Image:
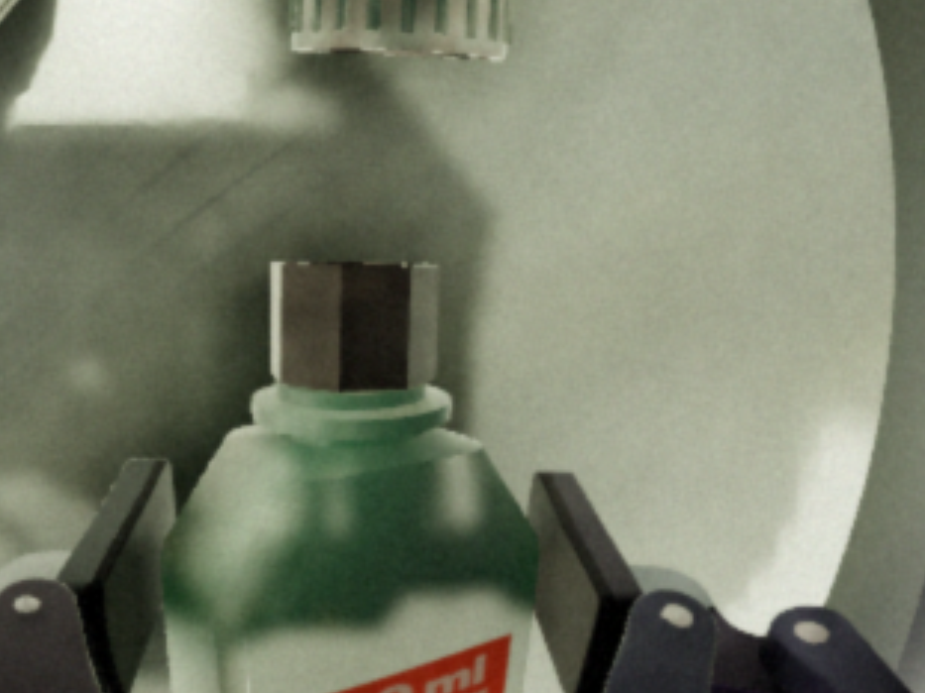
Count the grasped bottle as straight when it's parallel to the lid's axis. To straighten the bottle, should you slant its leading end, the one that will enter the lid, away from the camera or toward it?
toward

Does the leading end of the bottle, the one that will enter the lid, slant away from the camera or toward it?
away

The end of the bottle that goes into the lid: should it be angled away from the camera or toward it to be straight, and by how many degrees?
Toward the camera, 14°

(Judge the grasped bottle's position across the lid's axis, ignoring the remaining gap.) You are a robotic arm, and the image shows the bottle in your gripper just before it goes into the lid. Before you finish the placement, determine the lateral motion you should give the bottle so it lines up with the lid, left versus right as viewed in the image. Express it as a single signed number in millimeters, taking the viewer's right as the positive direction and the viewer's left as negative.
+4.9 mm

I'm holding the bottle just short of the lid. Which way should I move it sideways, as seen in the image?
Right.

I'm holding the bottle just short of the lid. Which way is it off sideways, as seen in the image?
Left.
